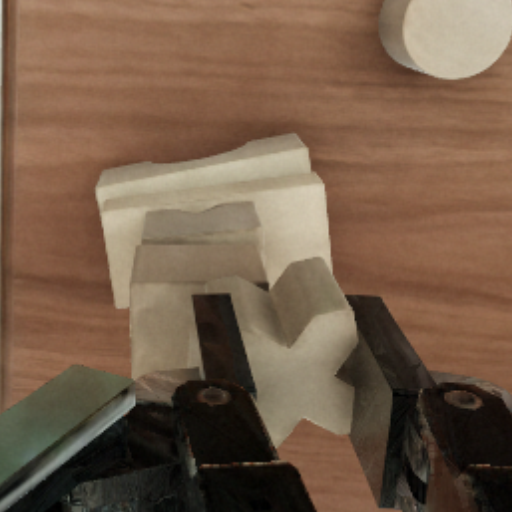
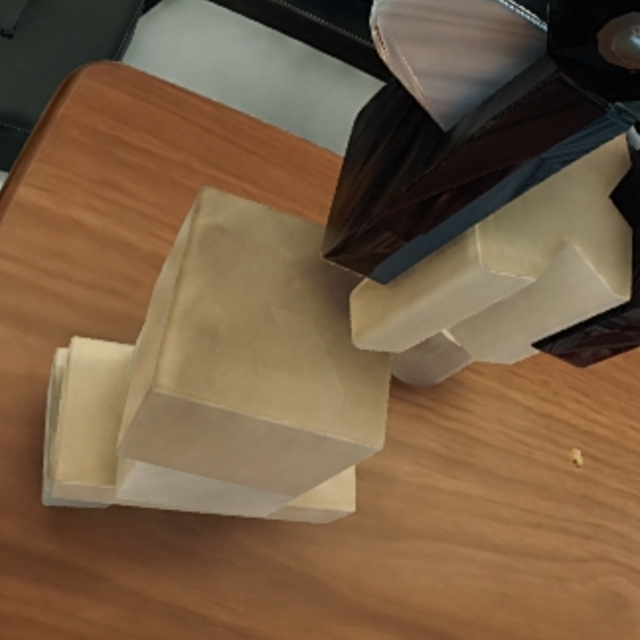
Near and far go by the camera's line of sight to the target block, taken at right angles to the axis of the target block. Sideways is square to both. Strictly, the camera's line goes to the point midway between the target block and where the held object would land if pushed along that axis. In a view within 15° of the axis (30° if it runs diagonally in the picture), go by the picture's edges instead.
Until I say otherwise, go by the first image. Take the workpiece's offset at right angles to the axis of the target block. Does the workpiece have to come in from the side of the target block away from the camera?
No
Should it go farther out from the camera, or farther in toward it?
Farther out from the camera, 5.8 mm.
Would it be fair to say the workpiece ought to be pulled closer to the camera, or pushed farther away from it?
pushed
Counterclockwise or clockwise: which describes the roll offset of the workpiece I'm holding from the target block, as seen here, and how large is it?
Counterclockwise, 13°.
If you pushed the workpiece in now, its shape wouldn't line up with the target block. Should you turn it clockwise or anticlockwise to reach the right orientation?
Turn it clockwise.
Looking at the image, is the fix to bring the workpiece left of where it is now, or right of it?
The fix is to bring it left.
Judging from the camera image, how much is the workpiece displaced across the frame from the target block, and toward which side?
15.9 mm toward the right
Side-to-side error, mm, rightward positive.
15.9 mm
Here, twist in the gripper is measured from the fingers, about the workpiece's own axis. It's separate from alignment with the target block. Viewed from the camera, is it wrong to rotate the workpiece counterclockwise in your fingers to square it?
Yes
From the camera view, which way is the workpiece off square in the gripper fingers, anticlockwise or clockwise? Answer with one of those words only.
anticlockwise
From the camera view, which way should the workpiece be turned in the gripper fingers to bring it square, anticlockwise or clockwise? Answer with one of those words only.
clockwise
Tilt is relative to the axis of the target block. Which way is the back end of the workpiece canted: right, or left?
It's canted right.
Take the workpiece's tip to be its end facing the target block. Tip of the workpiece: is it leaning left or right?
Left.
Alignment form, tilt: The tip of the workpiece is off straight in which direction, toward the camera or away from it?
The tip is off straight by 5° toward the camera.
